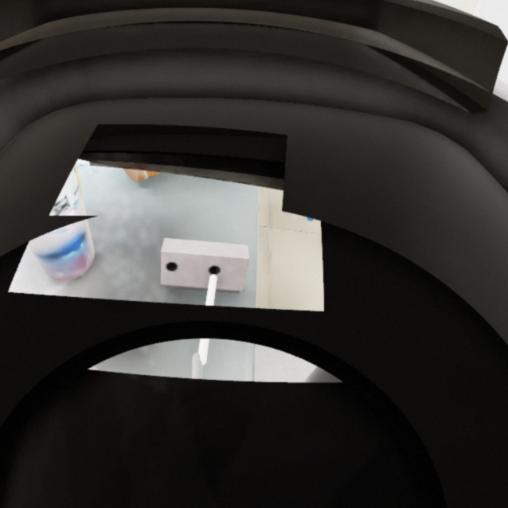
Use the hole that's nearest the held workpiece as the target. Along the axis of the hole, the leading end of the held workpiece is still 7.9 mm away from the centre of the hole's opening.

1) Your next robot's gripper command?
It's lined up and straight, so guide it straight in.
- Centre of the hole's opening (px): [214, 270]
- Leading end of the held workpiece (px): [213, 275]
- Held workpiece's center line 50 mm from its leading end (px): [211, 318]
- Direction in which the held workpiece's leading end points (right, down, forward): [-0.03, -0.64, 0.77]
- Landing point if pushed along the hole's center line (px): [213, 270]
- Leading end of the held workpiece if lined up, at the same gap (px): [214, 275]
